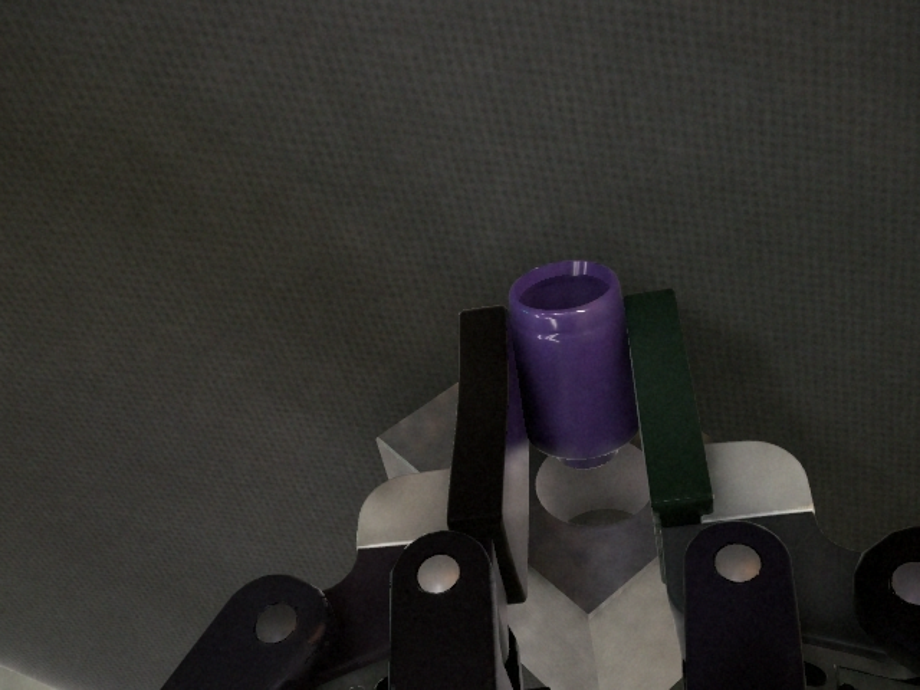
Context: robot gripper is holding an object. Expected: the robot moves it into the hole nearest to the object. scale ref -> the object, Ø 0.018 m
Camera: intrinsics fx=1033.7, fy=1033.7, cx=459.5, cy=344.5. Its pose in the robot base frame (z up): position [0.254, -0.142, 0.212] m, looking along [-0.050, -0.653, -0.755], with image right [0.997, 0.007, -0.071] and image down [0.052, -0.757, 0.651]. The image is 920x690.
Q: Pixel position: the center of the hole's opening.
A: (595, 480)
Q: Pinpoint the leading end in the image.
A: (587, 451)
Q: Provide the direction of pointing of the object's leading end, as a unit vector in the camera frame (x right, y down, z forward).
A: [0.18, 0.84, 0.51]
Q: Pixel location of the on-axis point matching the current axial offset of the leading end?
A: (592, 464)
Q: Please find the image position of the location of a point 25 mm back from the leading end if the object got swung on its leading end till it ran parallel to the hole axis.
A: (570, 328)
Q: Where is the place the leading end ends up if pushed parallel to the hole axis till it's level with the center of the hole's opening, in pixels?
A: (589, 467)
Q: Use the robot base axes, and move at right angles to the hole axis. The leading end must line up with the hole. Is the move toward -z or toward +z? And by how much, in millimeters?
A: +z, 3 mm
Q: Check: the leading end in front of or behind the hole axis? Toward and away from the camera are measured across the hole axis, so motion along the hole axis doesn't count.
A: behind
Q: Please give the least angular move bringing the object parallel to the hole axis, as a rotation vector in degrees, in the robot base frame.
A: [9, 2, -1]
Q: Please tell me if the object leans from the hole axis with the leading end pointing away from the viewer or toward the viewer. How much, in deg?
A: toward, 9 degrees
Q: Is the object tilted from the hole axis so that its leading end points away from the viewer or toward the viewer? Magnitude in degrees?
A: toward, 9 degrees
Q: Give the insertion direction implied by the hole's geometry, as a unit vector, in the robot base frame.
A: [0.18, -0.98, 0.00]
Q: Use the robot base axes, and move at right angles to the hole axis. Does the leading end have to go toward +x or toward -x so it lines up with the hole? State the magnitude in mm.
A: +x, 1 mm
